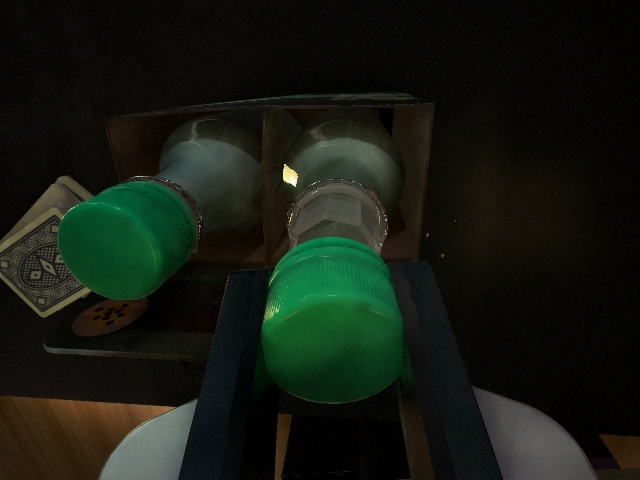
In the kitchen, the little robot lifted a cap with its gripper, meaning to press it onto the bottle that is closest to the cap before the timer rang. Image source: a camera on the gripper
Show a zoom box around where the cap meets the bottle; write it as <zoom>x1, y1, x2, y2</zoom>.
<zoom>220, 170, 450, 400</zoom>
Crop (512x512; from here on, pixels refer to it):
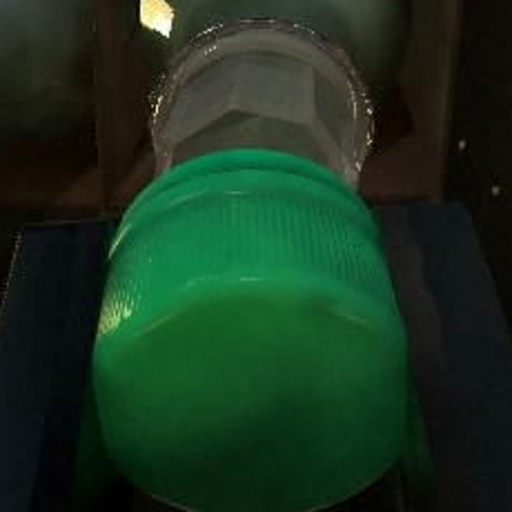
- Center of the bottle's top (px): (251, 194)
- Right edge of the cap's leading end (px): (379, 273)
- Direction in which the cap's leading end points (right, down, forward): [-0.01, -0.49, 0.87]
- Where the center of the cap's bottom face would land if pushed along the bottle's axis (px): (250, 231)

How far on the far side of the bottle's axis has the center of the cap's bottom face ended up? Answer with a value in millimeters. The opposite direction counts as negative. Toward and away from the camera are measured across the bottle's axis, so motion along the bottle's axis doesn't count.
4.2

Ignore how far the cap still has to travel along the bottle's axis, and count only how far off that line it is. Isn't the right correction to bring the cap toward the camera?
Yes

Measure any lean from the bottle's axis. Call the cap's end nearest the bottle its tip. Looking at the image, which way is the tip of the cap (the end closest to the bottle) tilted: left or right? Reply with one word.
left

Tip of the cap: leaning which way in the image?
Left

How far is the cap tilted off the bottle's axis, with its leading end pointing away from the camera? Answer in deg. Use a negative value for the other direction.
-4

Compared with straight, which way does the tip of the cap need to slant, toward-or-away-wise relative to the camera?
Away from the camera

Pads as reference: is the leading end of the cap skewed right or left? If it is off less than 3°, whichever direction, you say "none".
none
